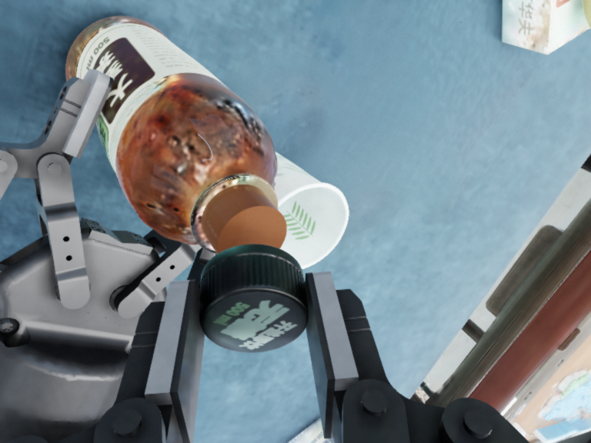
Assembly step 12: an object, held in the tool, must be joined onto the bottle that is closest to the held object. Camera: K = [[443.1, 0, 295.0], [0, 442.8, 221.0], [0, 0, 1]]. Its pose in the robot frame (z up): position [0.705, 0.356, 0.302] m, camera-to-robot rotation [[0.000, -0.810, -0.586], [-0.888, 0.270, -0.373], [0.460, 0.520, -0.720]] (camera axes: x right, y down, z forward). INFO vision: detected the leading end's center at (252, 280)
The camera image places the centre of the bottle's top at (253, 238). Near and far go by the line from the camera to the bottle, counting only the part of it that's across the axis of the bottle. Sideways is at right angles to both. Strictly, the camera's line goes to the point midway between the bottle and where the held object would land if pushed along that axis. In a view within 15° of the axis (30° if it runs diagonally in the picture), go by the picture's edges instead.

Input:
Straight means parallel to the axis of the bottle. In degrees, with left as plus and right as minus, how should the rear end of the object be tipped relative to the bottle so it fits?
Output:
-22°
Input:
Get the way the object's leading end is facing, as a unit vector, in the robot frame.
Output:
[0.09, -0.38, -0.92]
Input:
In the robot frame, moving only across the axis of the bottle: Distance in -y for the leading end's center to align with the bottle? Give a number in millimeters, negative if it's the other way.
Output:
7.3
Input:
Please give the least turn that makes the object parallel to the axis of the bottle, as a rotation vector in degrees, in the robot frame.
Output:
[22, 5, 0]
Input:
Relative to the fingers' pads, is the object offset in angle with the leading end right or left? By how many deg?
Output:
0°
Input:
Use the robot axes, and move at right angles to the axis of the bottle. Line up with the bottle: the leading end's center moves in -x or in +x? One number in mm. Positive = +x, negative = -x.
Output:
1.7
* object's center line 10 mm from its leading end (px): (253, 306)
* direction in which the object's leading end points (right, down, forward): [-0.09, -0.66, 0.75]
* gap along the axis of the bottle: 16.5 mm
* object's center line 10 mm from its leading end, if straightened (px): (266, 301)
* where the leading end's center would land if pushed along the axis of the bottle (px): (233, 249)
